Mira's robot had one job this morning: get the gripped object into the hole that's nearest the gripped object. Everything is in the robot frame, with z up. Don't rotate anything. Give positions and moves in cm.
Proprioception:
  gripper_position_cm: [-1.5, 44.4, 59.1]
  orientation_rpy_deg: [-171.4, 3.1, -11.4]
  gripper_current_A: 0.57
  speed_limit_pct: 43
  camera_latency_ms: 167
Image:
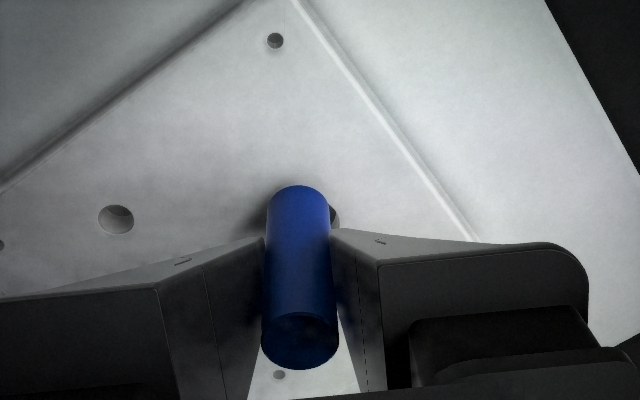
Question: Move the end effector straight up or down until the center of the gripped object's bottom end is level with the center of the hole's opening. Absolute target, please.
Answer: [-1.5, 44.4, 58.9]
